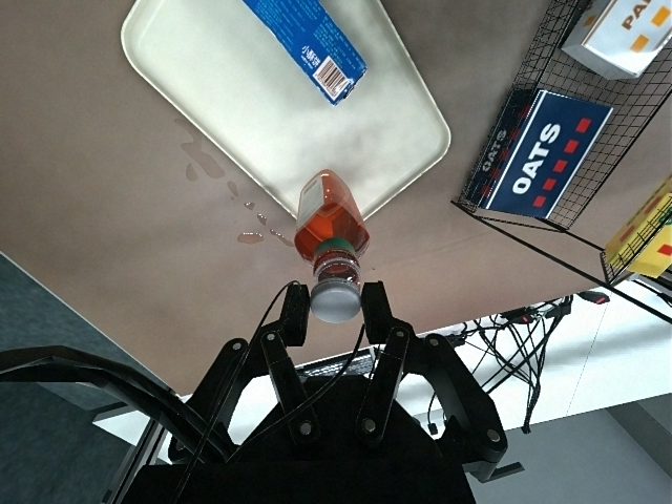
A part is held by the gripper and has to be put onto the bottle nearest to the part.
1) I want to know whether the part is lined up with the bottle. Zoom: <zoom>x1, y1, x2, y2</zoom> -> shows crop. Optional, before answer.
<zoom>260, 250, 370, 360</zoom>
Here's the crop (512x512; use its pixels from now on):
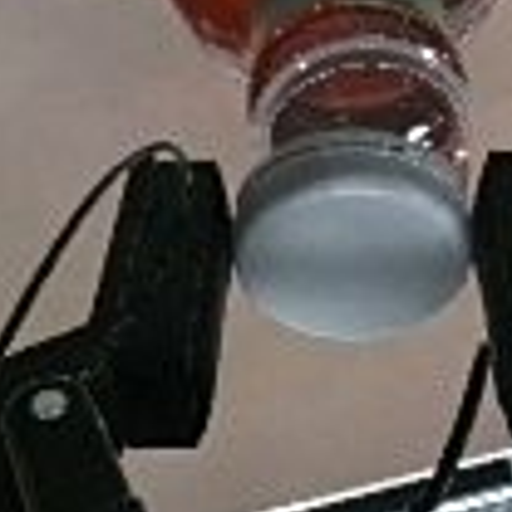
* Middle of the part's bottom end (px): (352, 215)
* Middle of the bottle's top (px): (369, 182)
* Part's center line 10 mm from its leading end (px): (353, 259)
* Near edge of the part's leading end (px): (339, 128)
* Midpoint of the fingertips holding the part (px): (351, 184)
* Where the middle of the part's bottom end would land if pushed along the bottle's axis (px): (349, 192)
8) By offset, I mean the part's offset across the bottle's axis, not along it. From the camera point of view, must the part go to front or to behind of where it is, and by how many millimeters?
To front, 1.8 mm
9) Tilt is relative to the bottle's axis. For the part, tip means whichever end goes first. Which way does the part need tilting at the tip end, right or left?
Left
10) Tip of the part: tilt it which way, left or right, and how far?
4.2° to the left
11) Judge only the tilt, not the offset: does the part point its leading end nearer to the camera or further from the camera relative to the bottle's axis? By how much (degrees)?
Nearer, 3.4°
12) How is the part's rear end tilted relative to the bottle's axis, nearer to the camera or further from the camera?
Further
